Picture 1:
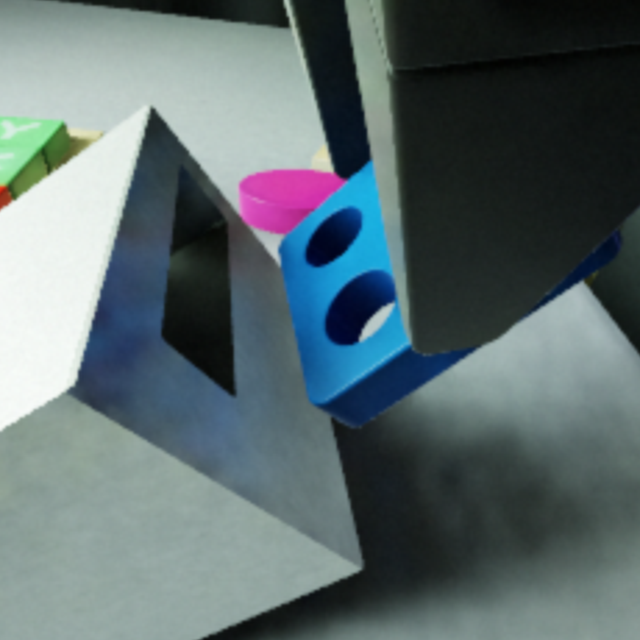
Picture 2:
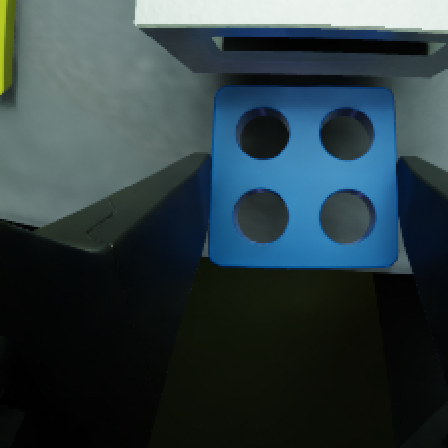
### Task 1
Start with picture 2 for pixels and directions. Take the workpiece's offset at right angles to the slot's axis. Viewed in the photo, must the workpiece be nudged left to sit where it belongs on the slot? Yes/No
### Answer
No

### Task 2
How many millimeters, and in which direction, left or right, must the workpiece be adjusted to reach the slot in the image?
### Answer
5.5 mm, right

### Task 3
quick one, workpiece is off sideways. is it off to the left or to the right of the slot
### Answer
to the left

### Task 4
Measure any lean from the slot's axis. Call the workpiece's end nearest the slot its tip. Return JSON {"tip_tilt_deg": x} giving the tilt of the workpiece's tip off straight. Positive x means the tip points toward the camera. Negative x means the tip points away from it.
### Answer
{"tip_tilt_deg": -10}

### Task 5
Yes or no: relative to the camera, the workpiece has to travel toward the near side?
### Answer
Yes

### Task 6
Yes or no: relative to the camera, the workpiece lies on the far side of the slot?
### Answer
Yes

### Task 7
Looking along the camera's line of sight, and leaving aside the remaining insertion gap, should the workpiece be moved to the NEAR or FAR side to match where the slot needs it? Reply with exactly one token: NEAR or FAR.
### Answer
NEAR
